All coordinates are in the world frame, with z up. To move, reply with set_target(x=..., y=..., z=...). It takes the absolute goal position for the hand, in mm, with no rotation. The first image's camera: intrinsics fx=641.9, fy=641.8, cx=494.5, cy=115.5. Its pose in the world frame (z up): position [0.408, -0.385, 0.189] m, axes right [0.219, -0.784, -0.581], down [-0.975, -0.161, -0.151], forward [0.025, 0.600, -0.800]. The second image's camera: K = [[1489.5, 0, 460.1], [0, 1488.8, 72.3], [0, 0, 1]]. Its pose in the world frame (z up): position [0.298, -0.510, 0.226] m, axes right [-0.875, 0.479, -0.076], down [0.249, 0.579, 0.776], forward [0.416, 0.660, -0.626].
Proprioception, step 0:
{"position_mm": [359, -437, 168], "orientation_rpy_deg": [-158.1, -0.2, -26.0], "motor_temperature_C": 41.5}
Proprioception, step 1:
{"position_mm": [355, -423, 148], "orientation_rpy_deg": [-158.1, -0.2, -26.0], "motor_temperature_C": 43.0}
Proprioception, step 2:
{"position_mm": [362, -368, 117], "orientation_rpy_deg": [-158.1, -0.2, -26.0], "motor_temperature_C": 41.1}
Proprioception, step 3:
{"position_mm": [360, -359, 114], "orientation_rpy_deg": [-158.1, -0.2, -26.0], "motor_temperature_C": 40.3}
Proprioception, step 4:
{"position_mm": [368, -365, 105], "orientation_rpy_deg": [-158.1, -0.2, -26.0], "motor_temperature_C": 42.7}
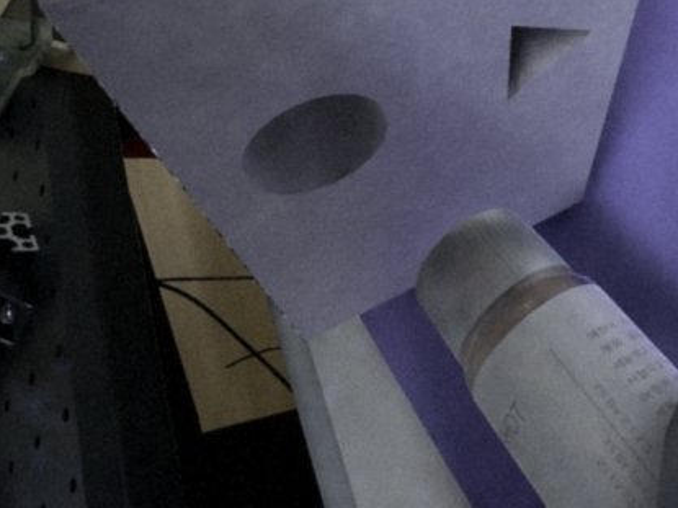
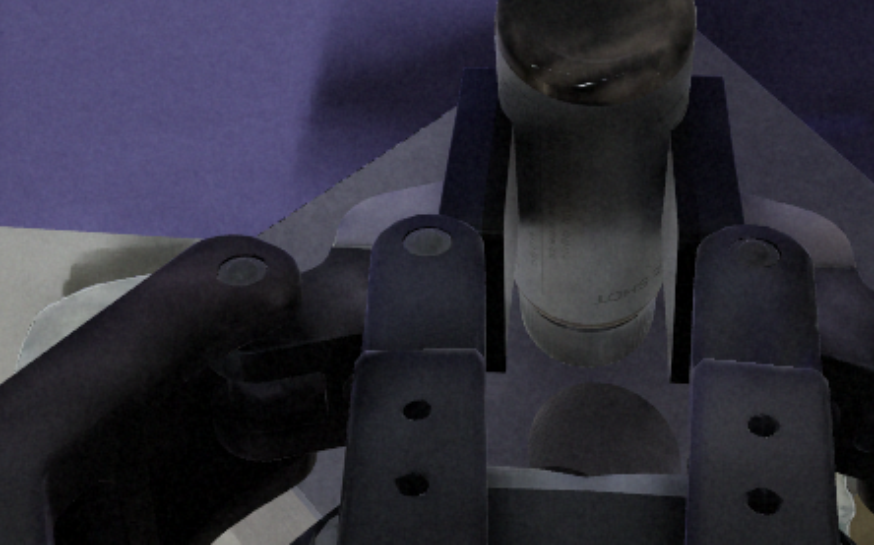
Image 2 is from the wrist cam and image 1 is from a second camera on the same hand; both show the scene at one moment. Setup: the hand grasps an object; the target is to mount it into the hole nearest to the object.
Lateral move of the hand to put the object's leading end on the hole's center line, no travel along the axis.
set_target(x=360, y=-359, z=114)
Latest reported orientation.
[-158.1, -0.2, -26.0]
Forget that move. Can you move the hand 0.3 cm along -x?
set_target(x=365, y=-365, z=105)
